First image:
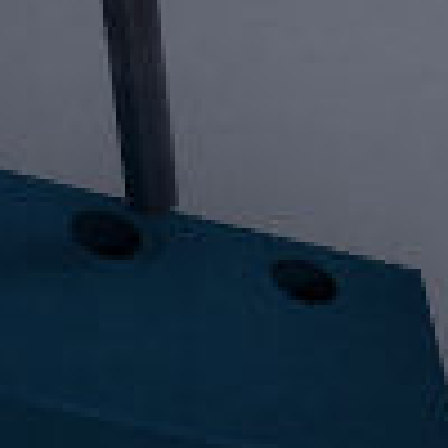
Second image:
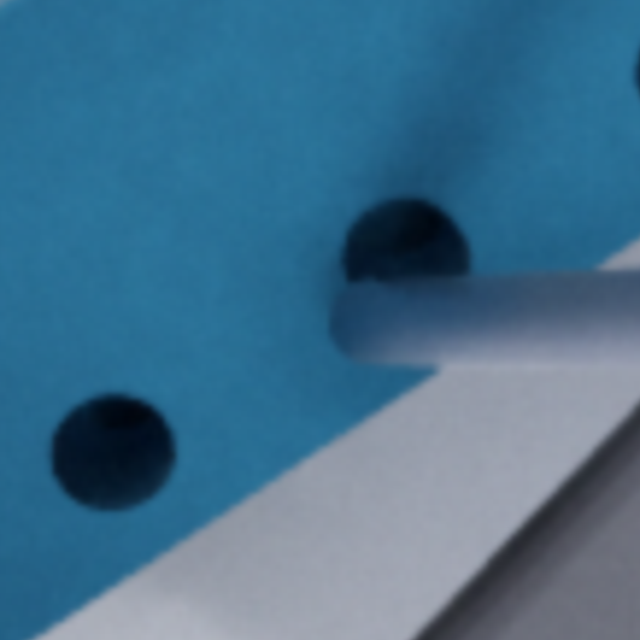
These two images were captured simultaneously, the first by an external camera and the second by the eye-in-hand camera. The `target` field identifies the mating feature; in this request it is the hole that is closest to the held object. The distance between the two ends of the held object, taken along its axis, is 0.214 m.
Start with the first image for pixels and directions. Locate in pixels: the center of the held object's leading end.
(153, 202)
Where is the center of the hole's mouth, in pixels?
(106, 233)
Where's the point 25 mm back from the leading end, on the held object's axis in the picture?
(131, 16)
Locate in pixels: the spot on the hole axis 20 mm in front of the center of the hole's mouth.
(152, 89)
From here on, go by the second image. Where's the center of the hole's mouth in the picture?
(407, 260)
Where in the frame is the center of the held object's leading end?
(369, 322)
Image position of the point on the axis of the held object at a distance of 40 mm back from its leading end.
(576, 300)
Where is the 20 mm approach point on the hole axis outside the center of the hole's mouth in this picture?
(428, 330)
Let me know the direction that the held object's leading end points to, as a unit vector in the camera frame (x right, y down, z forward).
[-0.48, 0.09, 0.88]
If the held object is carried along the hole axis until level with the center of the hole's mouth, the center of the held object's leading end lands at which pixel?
(365, 304)
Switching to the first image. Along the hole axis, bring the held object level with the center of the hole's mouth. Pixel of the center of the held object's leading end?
(141, 236)
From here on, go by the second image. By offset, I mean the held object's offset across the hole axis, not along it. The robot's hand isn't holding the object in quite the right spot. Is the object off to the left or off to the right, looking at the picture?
It's off to the left.
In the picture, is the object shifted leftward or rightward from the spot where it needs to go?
It's shifted leftward.
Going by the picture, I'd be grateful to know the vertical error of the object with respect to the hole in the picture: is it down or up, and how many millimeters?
Down, 3 mm
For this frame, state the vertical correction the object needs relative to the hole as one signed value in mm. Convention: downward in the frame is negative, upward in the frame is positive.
+3 mm
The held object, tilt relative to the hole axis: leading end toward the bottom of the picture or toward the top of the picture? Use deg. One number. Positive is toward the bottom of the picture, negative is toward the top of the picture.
15
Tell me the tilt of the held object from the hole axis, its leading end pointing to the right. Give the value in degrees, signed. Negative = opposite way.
-15
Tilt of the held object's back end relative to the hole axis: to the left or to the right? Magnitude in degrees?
Right, 15°
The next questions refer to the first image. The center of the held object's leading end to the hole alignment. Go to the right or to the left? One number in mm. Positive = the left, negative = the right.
4
